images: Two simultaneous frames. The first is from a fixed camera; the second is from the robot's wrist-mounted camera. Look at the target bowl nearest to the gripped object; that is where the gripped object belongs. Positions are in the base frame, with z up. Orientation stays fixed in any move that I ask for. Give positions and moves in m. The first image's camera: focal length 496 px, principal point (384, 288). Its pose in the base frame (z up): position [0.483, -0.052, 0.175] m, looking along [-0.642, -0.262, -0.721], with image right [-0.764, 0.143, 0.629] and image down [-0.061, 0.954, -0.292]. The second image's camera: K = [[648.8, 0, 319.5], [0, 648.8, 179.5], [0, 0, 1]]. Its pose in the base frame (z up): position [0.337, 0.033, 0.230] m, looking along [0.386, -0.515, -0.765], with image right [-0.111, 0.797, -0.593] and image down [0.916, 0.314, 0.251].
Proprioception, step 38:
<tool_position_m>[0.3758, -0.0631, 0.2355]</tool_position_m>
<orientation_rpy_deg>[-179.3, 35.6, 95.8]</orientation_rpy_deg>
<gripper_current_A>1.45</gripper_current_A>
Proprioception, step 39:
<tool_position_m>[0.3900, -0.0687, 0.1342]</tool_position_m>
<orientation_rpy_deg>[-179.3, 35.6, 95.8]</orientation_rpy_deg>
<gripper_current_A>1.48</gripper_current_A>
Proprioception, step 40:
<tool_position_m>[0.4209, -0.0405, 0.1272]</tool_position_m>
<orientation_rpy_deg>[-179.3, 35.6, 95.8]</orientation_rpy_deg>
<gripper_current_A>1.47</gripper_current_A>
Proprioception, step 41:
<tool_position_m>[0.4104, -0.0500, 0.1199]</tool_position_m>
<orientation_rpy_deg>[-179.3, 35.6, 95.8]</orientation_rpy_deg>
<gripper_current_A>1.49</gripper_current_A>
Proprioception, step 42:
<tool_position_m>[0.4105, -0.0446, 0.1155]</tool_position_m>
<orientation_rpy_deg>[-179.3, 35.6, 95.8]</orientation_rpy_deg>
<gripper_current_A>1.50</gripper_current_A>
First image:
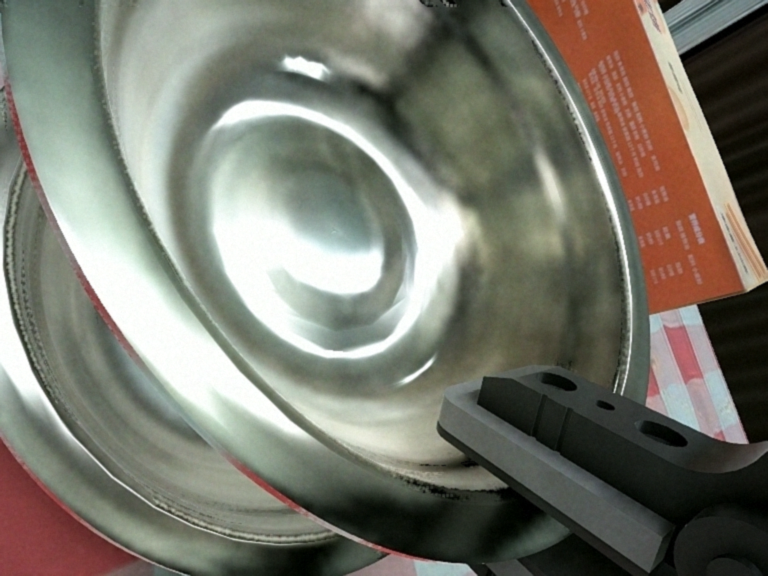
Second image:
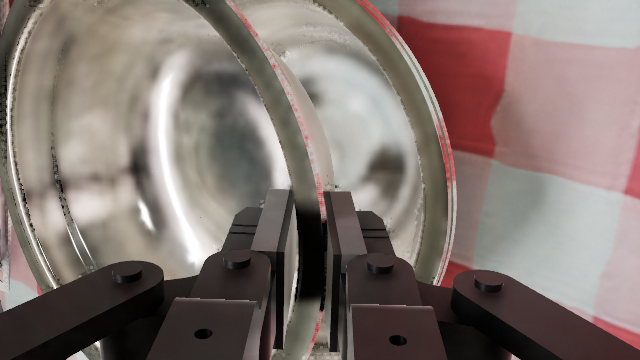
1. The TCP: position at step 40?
[0.4209, -0.0405, 0.1272]
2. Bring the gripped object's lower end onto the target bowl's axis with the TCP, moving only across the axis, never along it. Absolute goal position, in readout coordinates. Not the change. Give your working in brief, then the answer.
Now at [0.4105, -0.0446, 0.1155]
Move by [0.0025, 0.0082, 0.0000]
x: 0.4105 + 0.0025 = 0.4130
y: -0.0446 + 0.0082 = -0.0364
z: 0.1155 + 0.0000 = 0.1155
So: [0.4130, -0.0364, 0.1155]
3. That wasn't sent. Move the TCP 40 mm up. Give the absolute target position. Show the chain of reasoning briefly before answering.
Now at [0.4105, -0.0446, 0.1155]
Move by [0.0000, 0.0000, 0.0400]
x: 0.4105 + 0.0000 = 0.4105
y: -0.0446 + 0.0000 = -0.0446
z: 0.1155 + 0.0400 = 0.1555
So: [0.4105, -0.0446, 0.1555]
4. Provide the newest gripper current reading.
1.50 A
